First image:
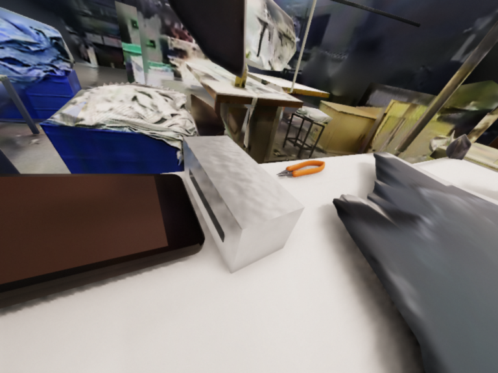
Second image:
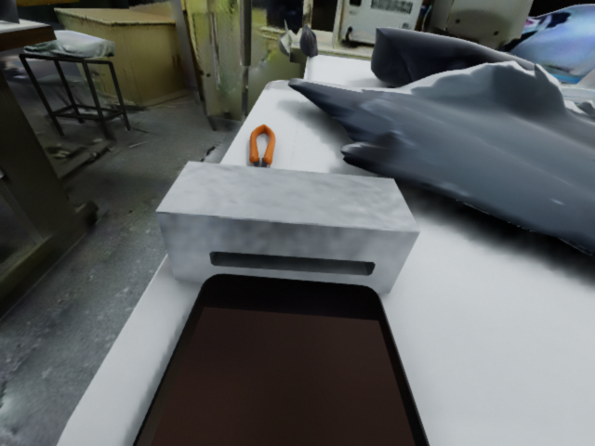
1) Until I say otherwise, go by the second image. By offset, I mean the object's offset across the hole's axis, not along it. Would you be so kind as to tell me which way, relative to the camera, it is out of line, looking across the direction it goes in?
Away from the camera
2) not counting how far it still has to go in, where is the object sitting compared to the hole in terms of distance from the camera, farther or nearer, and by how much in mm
farther, 4 mm
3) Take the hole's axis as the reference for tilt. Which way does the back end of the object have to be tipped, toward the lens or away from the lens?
Away from the lens
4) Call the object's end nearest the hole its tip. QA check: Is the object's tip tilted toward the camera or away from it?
The tip is tilted 9° away from the camera.
